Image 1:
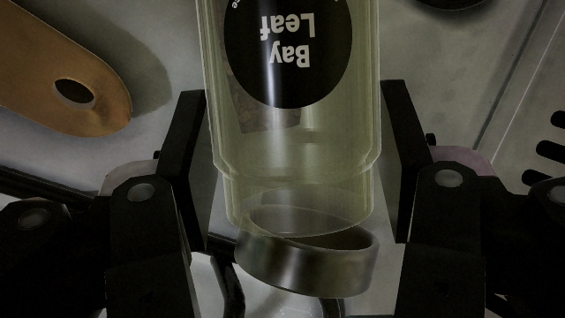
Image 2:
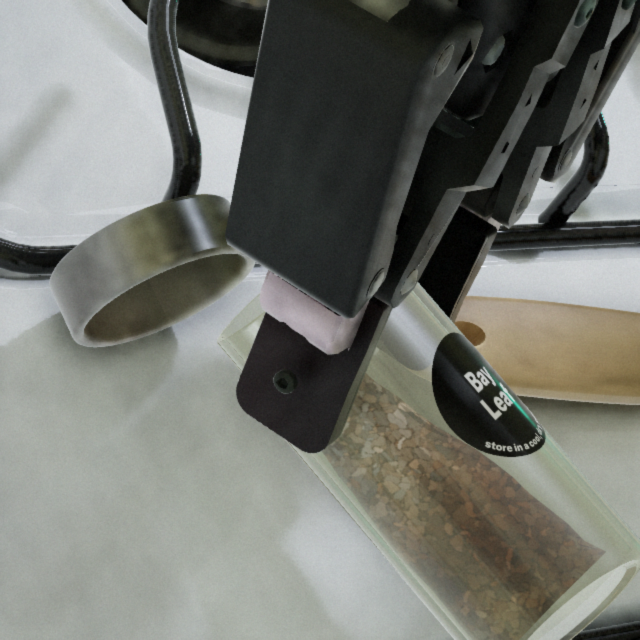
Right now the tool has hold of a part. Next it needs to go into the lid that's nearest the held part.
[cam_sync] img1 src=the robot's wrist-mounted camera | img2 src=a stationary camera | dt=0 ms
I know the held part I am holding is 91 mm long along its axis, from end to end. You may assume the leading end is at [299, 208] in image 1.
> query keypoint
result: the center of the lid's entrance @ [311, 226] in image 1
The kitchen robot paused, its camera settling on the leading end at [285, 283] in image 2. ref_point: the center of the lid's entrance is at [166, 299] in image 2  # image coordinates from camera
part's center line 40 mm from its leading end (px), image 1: [289, 52]
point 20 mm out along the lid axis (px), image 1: [325, 163]
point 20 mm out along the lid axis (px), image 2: [205, 380]
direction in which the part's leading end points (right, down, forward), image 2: [-0.65, -0.76, 0.07]
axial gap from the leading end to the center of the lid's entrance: 11 mm
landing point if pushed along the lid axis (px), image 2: [261, 237]
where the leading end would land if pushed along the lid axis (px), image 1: [291, 249]

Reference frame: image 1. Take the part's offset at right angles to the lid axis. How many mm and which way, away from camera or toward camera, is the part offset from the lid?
26 mm toward the camera.

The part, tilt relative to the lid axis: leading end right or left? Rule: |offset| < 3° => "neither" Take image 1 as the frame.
right

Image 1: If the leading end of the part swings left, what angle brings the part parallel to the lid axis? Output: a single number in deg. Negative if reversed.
15

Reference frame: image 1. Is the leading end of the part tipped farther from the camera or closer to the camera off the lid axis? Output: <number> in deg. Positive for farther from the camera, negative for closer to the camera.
8

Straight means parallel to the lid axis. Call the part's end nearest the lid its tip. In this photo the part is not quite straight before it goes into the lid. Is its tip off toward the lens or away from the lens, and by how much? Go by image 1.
Away from the lens, 8°

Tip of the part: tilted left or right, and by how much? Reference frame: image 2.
Left by 14°

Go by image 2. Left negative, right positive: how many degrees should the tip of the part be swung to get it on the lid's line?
14°
